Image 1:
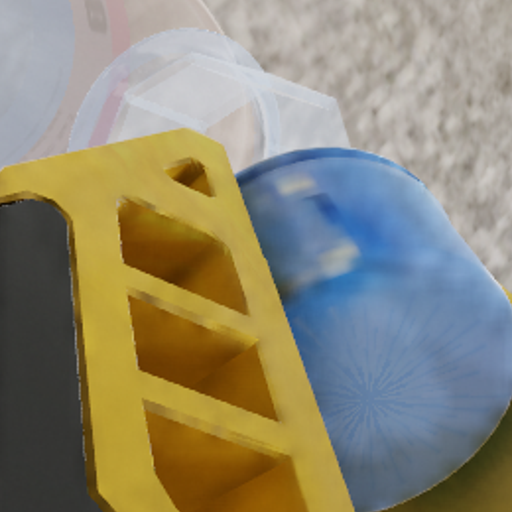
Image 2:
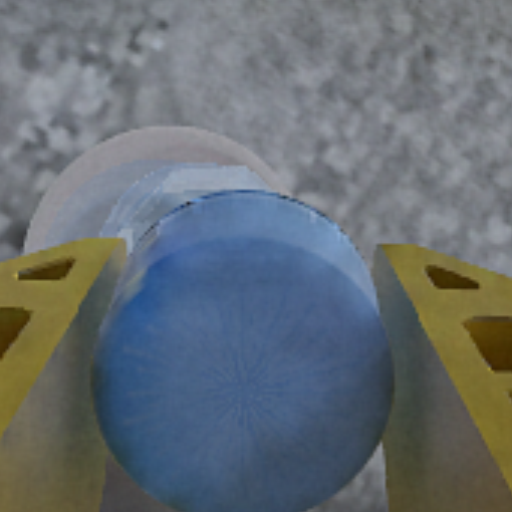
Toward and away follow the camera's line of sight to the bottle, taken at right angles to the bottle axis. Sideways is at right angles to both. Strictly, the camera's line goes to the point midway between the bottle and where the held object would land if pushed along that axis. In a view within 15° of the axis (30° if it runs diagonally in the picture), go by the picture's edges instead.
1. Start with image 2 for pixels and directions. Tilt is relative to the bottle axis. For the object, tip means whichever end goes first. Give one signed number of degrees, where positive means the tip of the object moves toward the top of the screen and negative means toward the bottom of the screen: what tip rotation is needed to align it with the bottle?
-21
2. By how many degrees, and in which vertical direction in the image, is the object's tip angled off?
21° up
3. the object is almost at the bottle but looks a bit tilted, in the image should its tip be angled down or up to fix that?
its tip should be angled down.
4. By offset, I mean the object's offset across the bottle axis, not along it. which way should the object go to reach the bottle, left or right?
left
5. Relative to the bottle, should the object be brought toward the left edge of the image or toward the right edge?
It should be brought toward the left edge.
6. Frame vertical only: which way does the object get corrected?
Toward the top
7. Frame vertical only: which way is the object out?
Toward the bottom
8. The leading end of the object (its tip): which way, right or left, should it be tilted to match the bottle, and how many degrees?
Left, 12°
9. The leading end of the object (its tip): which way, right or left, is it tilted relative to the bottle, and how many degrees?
Right, 12°
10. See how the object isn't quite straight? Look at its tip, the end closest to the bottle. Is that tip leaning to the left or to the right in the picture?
Right
